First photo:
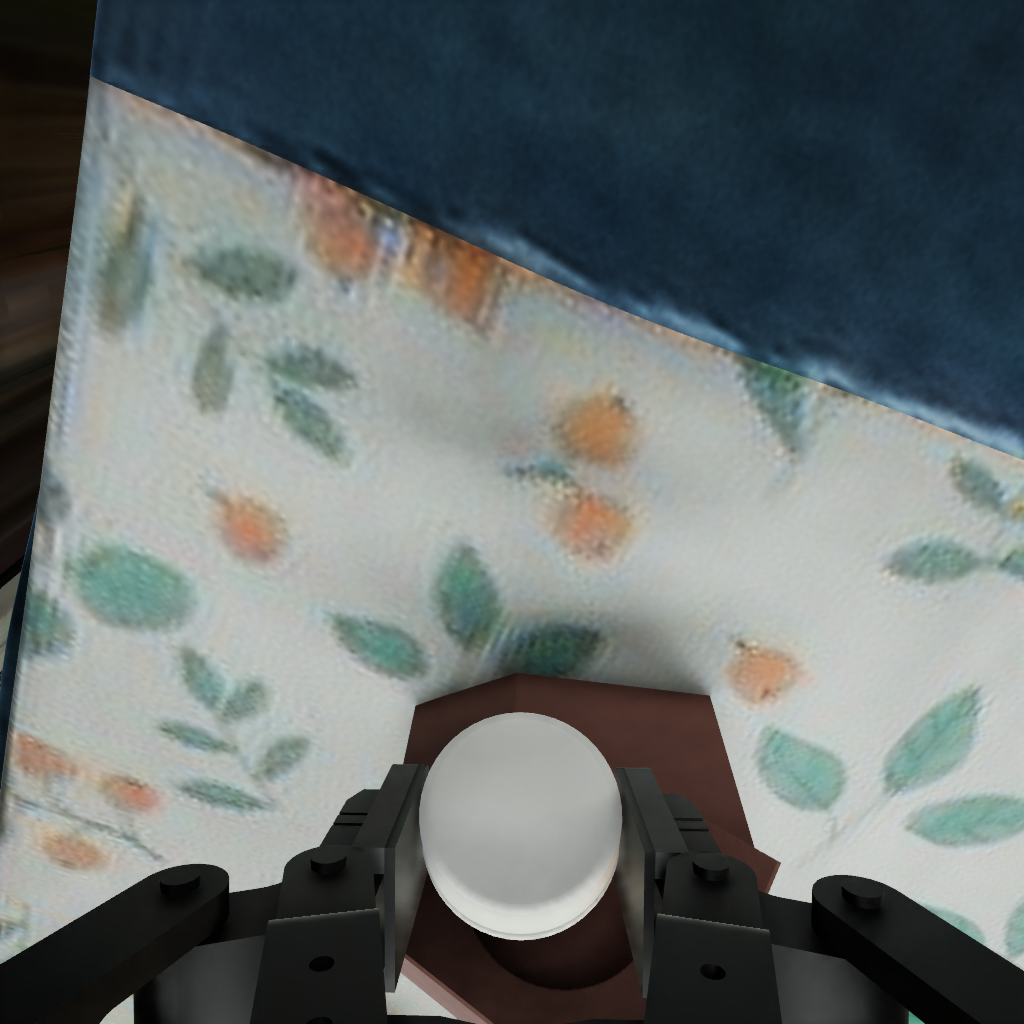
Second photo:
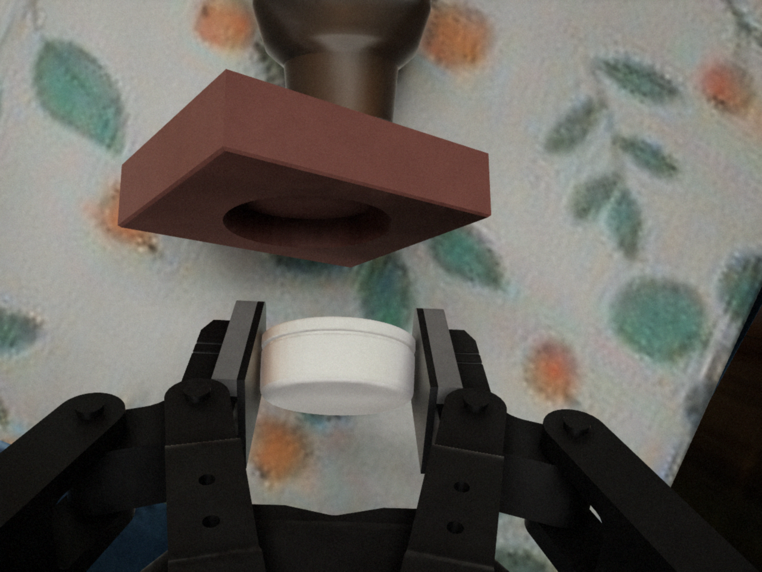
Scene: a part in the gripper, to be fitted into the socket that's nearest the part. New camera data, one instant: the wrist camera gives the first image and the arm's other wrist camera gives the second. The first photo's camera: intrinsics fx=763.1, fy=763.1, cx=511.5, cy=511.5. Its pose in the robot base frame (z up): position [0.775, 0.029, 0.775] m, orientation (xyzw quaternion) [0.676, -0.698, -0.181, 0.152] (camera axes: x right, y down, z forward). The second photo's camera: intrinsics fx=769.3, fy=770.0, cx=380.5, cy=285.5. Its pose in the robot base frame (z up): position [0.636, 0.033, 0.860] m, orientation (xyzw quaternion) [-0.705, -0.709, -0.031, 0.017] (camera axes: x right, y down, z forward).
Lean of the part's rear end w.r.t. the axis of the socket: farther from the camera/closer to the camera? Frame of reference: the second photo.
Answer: closer
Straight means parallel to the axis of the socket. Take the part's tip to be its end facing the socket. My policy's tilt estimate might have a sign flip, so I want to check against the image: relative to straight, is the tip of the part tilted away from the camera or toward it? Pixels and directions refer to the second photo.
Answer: The tip is tilted away from the camera.
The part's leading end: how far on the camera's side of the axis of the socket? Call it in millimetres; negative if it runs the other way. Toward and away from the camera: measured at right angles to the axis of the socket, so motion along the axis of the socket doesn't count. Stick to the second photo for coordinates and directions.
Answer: 4
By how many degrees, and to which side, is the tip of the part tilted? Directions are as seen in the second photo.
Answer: 2° to the right
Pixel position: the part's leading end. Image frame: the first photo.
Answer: [521, 830]
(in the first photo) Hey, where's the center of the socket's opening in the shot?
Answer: [561, 879]
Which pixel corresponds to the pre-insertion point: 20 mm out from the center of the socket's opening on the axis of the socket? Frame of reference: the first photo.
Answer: [561, 837]
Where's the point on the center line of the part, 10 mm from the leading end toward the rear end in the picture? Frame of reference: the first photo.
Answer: [520, 812]
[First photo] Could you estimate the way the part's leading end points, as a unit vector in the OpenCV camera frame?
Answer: [0.02, 0.64, 0.77]
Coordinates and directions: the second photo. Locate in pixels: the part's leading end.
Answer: [338, 341]
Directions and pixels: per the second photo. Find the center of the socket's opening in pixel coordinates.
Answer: [308, 224]
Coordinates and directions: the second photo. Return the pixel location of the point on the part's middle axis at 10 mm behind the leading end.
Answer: [337, 382]
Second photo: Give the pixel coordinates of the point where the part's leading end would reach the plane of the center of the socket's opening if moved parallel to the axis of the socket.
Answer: [338, 220]
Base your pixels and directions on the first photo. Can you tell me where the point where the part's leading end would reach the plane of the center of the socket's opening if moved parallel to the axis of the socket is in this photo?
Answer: [526, 896]
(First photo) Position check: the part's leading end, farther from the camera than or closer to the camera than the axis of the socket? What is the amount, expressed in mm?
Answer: closer, 3 mm
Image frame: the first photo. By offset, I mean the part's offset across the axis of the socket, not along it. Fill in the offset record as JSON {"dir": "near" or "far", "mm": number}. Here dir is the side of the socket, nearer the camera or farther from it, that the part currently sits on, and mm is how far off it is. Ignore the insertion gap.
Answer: {"dir": "near", "mm": 3}
